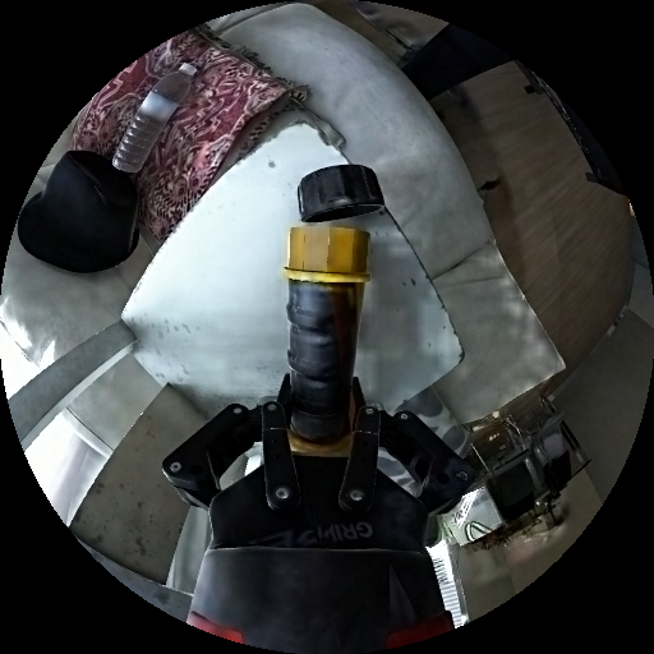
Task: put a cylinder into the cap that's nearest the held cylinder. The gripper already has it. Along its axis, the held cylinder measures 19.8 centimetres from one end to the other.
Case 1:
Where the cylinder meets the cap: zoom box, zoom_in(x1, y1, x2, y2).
zoom_in(170, 160, 480, 470)
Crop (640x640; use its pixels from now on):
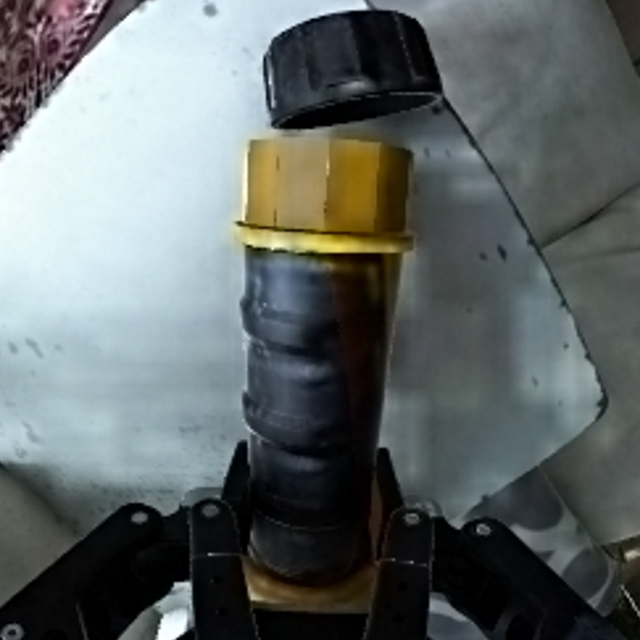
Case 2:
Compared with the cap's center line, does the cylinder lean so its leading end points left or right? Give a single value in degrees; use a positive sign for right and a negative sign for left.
14
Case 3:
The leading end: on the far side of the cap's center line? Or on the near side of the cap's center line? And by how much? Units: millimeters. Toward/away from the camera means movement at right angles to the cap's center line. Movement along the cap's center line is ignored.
Hard to tell from this view: somewhere between 30 mm to the near side and 6 mm to the near side. A closer look or another angle would help.
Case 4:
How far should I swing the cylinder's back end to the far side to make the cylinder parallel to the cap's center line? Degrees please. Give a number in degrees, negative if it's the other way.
2
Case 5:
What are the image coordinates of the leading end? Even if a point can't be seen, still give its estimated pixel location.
(329, 147)
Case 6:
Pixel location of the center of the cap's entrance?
(357, 111)
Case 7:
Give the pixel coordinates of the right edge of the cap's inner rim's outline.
(435, 100)
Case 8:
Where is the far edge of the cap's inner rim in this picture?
(357, 121)
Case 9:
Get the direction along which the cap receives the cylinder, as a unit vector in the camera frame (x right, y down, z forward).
[-0.20, -0.92, -0.33]
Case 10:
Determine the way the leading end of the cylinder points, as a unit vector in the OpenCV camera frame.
[0.06, -0.94, -0.33]
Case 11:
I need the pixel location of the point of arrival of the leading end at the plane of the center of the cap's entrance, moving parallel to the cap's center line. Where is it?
(322, 111)
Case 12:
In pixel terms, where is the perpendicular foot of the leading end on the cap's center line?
(364, 144)
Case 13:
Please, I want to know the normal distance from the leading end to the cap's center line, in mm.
16 mm
